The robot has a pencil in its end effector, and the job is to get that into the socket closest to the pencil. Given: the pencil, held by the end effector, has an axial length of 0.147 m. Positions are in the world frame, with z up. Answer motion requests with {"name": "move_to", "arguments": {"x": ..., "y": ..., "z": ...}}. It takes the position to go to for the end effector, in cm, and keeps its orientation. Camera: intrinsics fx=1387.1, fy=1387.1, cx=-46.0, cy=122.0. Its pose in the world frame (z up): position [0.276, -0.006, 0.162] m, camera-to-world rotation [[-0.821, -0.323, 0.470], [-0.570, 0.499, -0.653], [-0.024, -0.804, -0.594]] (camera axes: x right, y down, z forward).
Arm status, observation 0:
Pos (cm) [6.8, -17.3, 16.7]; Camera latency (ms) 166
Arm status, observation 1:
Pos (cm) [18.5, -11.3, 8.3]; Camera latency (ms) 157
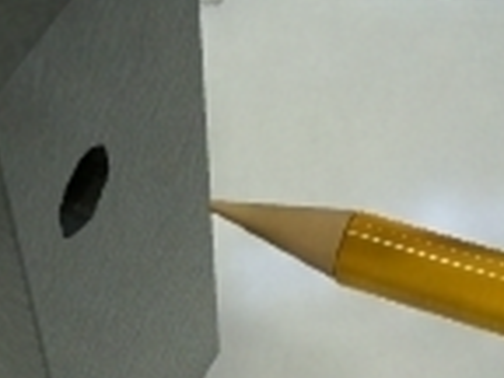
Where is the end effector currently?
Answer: [18.5, -11.3, 8.3]
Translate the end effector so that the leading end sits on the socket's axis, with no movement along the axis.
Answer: {"name": "move_to", "arguments": {"x": 18.5, "y": -11.0, "z": 8.1}}
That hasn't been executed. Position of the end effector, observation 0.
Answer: [6.8, -17.3, 16.7]
